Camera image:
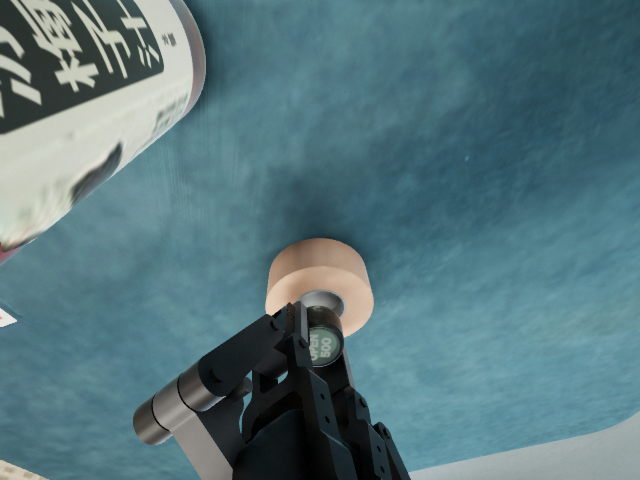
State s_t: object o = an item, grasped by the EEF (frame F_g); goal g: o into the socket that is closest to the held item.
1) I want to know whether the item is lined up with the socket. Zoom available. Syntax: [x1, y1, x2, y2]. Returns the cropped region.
[260, 270, 380, 390]
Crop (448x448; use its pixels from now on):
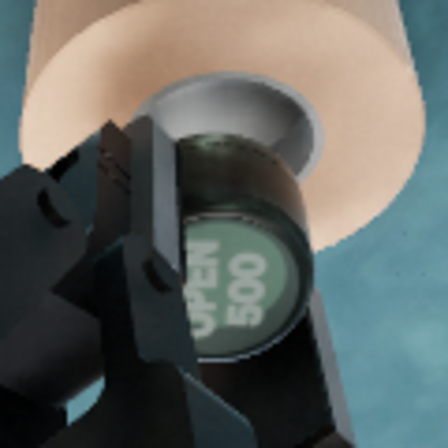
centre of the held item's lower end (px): [212, 211]
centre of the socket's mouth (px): [224, 145]
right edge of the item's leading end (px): [303, 204]
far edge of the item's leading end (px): [217, 288]
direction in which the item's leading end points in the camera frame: [-0.06, -0.33, 0.94]
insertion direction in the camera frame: [-0.05, -0.57, 0.82]
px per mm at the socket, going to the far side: 4.0
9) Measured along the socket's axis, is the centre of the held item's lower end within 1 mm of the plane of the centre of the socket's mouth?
no
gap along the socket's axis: 16.0 mm
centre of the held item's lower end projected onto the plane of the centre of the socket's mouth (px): [208, 138]
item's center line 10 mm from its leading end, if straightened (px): [215, 263]
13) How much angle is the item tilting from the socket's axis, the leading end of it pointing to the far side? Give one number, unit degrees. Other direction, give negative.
15
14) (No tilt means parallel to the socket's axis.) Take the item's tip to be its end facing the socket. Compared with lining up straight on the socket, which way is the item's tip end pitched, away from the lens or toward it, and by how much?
Away from the lens, 15°
